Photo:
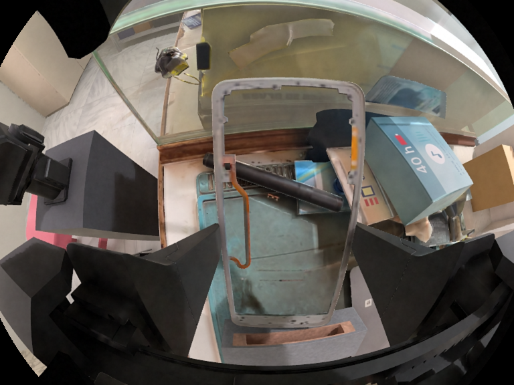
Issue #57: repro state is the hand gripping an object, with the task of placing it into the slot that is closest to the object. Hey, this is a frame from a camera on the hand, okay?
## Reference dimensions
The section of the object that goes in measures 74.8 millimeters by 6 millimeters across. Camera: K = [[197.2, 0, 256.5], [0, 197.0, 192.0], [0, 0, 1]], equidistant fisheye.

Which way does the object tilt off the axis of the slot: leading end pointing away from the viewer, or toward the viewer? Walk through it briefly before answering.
Leading end at (281, 325)
50 mm back along its center line: (285, 279)
If it were straight, that would be at (285, 274)
The difference has a component of 4.0 px toward the viewer
At about 0.89 px/mm, that's 4.0 / 0.89 = 4.5 mm
Its tail end leans asin(4.5 / 50) = 5° that way, so its leading end points away from the viewer
So: Away
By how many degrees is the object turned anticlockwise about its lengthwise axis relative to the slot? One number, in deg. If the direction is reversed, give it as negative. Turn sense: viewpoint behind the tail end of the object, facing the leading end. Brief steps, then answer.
Across its leading end, its midline runs from (237, 322) to (324, 323)
Matched to the slot, that would run from (236, 326) to (323, 319)
So it's rolled about 7° clockwise
So: -7
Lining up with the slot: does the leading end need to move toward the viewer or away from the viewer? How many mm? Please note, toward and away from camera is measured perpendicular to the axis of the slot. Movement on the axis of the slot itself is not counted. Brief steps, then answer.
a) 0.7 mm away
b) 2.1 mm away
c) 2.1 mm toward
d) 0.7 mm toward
Leading end at (281, 325), slot at (296, 336)
Gap along the axis ≈ 10.4 mm
Pushed straight in, it lands at (280, 332)
Its miss has a component of 1.9 px away from the viewer
Scale that way ≈ 0.91 px/mm
Offset = 1.9 / 0.91 = 2.1 mm
So: c
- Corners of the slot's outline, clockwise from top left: (245, 334), (340, 323), (344, 332), (245, 344)
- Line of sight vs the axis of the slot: 38°
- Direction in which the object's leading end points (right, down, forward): [0.02, 0.96, 0.27]
